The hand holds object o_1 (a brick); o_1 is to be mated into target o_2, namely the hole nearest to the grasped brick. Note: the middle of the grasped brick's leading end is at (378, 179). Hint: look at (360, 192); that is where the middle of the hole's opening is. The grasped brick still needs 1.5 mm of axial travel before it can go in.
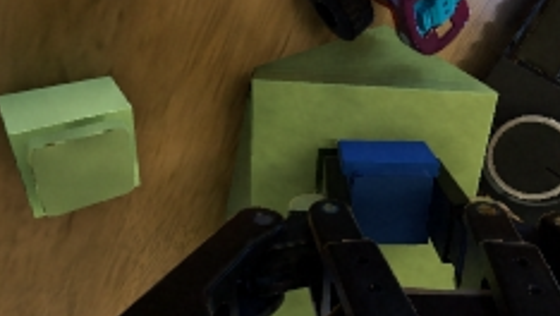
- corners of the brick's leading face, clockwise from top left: (338, 139), (424, 140), (415, 216), (334, 215)
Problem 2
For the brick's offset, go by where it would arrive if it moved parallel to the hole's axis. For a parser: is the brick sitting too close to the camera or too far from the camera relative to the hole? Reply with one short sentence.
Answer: It is too close to the camera.
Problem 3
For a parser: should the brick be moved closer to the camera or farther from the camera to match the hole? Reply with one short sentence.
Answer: It should be moved farther from the camera.
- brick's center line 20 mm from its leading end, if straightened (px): (387, 205)
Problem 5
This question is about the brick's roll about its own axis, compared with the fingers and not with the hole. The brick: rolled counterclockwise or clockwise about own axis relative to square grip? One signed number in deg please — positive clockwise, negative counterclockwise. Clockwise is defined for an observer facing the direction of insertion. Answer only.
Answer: 0
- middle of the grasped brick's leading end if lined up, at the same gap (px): (360, 194)
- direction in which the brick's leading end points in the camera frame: [-0.01, -0.37, 0.93]
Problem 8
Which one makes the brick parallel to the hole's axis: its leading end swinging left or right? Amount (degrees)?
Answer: right, 1°
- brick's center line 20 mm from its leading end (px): (387, 205)
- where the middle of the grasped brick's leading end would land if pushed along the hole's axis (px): (377, 177)
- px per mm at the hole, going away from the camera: 2.3
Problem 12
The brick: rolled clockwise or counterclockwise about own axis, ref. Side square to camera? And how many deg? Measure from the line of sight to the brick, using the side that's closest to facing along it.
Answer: clockwise, 23°
